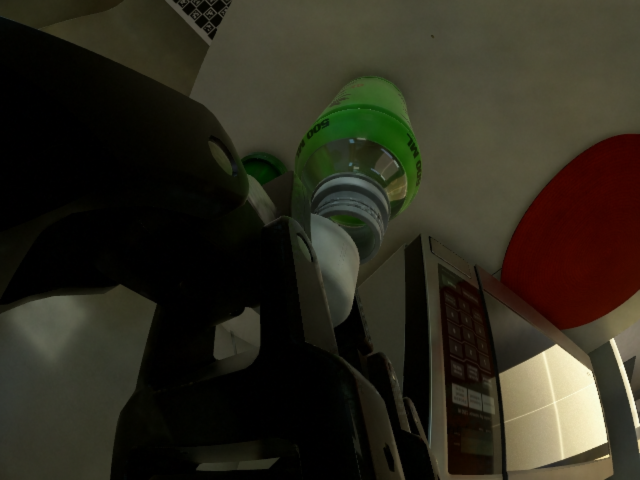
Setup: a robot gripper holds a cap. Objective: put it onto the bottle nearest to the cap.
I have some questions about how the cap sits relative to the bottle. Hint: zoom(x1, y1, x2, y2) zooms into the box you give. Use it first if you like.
zoom(180, 100, 420, 340)
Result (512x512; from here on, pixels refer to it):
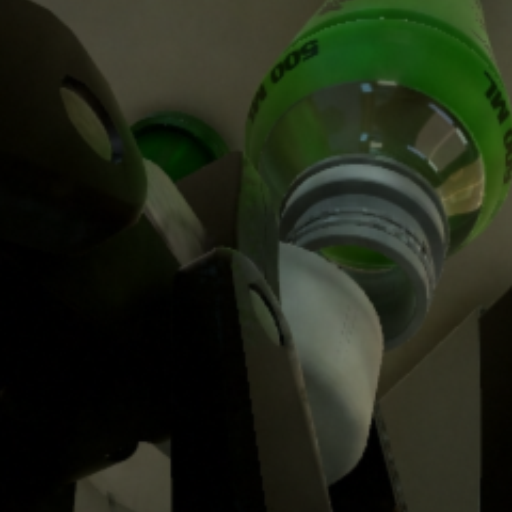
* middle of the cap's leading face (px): [272, 328]
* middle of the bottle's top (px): [350, 300]
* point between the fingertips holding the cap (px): [248, 291]
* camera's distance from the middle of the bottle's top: 9.9 cm
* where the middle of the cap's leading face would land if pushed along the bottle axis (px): [298, 252]
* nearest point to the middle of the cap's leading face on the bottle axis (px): [333, 379]

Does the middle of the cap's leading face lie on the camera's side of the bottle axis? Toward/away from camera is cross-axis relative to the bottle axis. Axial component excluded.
yes

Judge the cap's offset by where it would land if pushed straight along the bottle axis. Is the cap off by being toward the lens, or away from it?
Toward the lens, 6.4 mm.

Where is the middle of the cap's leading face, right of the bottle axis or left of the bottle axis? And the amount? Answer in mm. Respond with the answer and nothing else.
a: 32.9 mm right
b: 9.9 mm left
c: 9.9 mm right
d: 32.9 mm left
b

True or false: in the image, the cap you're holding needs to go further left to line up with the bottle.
False
